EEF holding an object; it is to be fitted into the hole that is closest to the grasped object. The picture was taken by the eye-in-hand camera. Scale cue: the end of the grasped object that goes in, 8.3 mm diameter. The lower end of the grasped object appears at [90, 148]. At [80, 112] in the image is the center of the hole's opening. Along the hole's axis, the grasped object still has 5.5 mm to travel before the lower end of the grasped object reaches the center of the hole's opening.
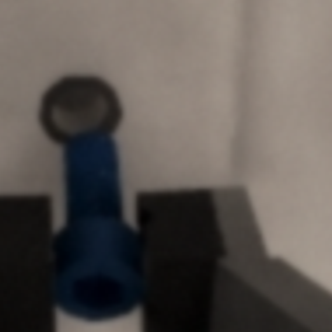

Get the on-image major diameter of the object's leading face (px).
54

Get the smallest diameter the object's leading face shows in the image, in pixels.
40

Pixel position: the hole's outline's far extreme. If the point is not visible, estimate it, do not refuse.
[86, 137]

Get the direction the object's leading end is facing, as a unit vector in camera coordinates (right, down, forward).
[0.03, -0.70, 0.71]

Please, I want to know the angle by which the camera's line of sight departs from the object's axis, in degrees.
41

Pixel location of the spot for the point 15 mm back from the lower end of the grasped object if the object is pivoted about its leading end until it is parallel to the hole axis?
[102, 196]

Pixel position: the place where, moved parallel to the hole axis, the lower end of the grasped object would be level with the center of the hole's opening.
[86, 132]

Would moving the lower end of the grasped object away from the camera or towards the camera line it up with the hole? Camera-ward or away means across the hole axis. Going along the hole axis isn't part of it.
Towards

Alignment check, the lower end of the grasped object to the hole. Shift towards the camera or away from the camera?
Towards

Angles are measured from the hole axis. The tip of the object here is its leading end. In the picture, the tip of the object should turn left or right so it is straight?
left

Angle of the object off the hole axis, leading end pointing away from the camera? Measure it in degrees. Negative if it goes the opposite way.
-13

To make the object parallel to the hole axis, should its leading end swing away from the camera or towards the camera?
Away
